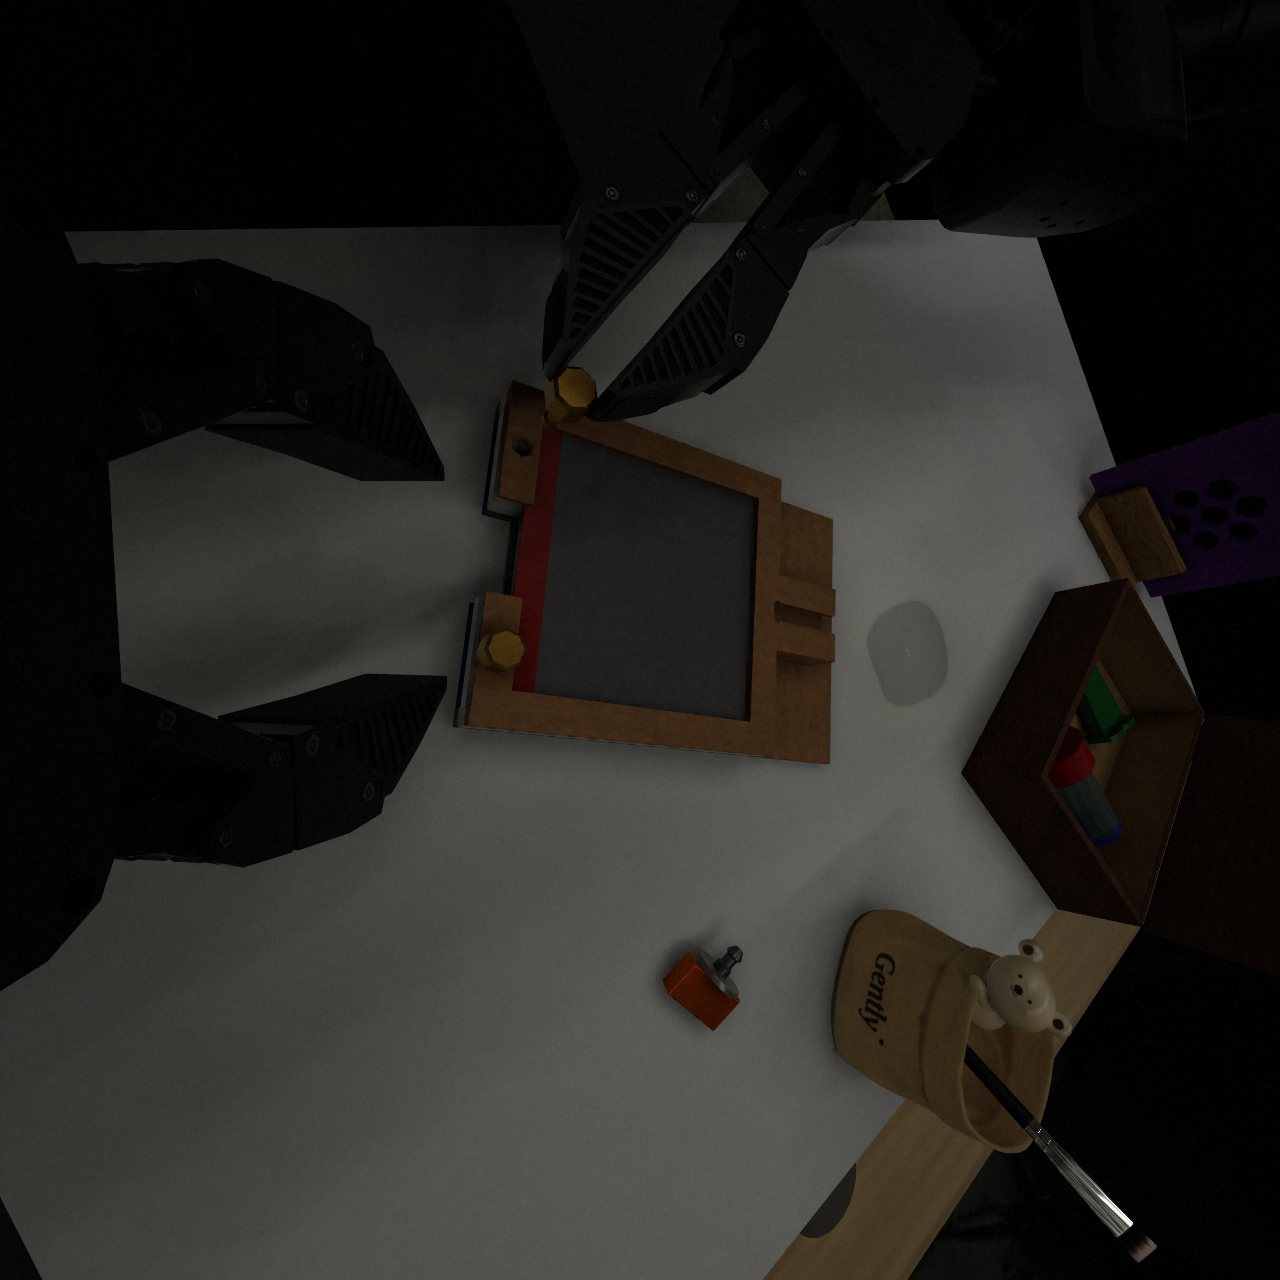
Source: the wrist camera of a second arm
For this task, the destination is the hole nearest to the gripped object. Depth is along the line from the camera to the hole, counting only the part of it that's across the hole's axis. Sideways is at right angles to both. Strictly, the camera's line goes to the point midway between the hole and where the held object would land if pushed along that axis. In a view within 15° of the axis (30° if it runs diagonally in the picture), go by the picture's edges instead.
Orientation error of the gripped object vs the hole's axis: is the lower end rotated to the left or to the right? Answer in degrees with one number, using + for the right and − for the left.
0

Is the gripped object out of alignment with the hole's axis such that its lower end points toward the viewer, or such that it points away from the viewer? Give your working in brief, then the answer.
Lower end at (546,425)
30 mm back along its center line: (570,395)
If it were straight, that would be at (577,387)
The difference has a component of 10.3 px toward the viewer
At about 2.37 px/mm, that's 10.3 / 2.37 = 4.3 mm
Its tail end leans asin(4.3 / 30) = 8° that way, so its lower end points away from the viewer
Answer: away

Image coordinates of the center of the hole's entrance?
(522,446)

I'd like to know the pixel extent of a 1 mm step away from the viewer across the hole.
2.1

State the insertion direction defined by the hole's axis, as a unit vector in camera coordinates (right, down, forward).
[-0.49, 0.14, 0.86]

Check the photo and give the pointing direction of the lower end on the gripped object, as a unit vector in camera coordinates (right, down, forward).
[-0.41, 0.03, 0.91]

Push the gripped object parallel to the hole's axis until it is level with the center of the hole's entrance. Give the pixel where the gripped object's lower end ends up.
(526,448)
